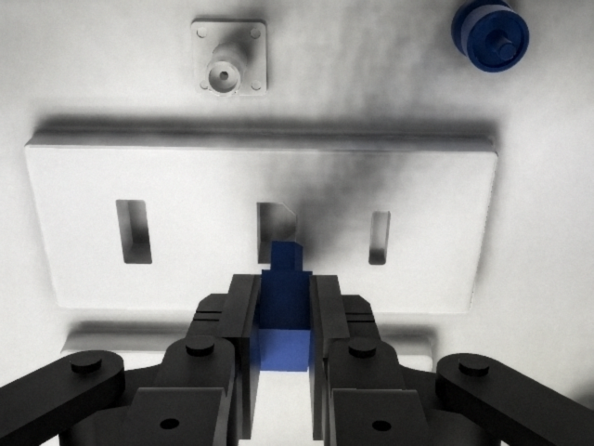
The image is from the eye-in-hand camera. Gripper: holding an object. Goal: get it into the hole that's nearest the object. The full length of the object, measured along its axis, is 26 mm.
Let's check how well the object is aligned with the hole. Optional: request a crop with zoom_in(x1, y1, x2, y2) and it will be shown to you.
zoom_in(190, 140, 450, 400)
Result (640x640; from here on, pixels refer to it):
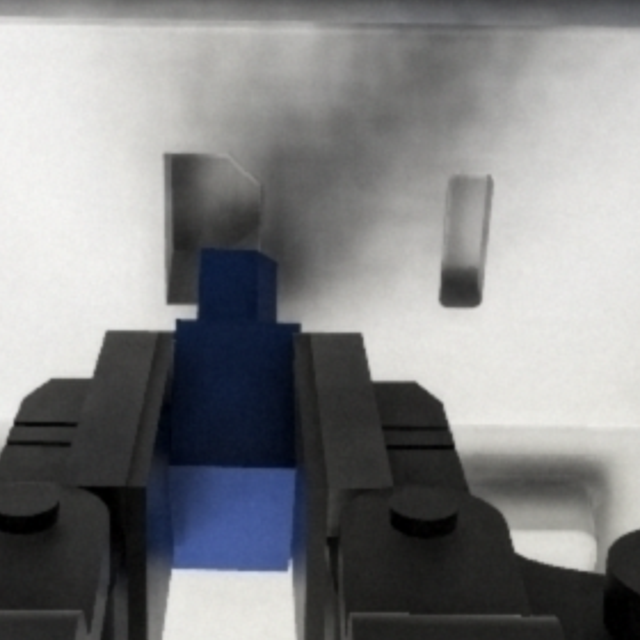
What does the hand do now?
Tilt the object's back end 21° toward the viewer, pivoting on its leading end. Move the object 0.003 m to the left and 0.005 m toward the viewer. Then push it straight in.
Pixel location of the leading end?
(236, 296)
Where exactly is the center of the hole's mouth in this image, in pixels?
(212, 231)
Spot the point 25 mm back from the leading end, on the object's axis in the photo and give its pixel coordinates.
(231, 509)
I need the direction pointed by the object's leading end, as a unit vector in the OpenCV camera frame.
[0.01, -0.78, 0.63]
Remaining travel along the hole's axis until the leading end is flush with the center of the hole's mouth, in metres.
0.004 m
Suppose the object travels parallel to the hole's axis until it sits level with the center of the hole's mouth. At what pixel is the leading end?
(237, 274)
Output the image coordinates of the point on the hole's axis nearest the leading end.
(211, 253)
